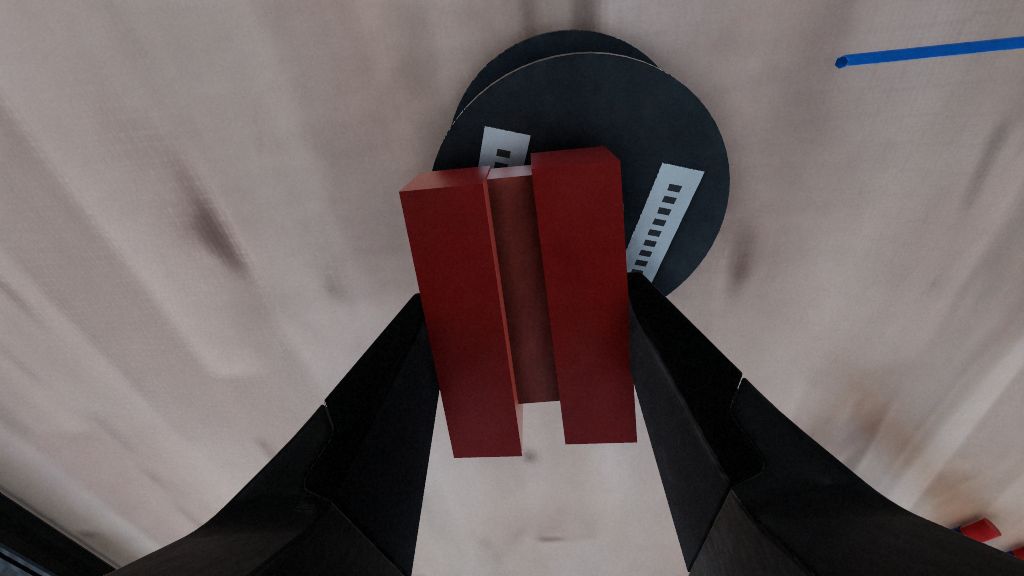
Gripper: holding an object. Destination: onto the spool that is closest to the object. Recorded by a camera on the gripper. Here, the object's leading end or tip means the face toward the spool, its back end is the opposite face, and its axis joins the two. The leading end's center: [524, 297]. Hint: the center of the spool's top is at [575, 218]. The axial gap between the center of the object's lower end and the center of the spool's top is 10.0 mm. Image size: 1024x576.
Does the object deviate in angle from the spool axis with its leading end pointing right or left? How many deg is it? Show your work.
Leading end at [524, 297]
10 mm back along its center line: [523, 316]
If it were straight, that would be at [524, 323]
The difference has a component of 0.5 px right
At about 4.41 px/mm, that's 0.5 / 4.41 = 0.1 mm
Its back end leans asin(0.1 / 10) = 1° that way, so its leading end points left
Final answer: left, 1°
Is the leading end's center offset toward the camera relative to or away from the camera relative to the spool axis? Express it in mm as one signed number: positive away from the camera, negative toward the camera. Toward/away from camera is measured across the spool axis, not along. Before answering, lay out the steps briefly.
Leading end at [524, 297], spool at [575, 218]
Gap along the axis ≈ 10.0 mm
Pushed straight on, it lands at [523, 273]
Its miss has a component of 50.4 px away from the camera
Scale that way ≈ 3.4 px/mm
Offset = 50.4 / 3.4 = 14.8 mm
Final answer: +14.8
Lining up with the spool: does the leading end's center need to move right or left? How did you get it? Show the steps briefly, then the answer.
Leading end at [524, 297], spool at [575, 218]
Gap along the axis ≈ 10.0 mm
Pushed straight on, it lands at [523, 273]
Its miss has a component of 56.9 px left
Scale that way ≈ 3.99 px/mm
Offset = 56.9 / 3.99 = 14.3 mm
Final answer: right
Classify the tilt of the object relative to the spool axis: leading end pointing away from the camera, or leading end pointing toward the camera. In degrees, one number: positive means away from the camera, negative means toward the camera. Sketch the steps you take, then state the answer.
If it were straight, the object would be seen about 38° from end-on
It's seen about 26° from end-on
Its back end leans 38 - 26 = 12° toward the camera, so its leading end points away from the camera
Final answer: +12
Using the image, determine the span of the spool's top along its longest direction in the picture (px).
308 px
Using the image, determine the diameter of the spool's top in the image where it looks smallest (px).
271 px
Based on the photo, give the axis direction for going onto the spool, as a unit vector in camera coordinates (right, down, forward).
[0.02, -0.59, 0.80]
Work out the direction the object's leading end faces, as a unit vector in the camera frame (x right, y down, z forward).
[0.03, -0.43, 0.90]
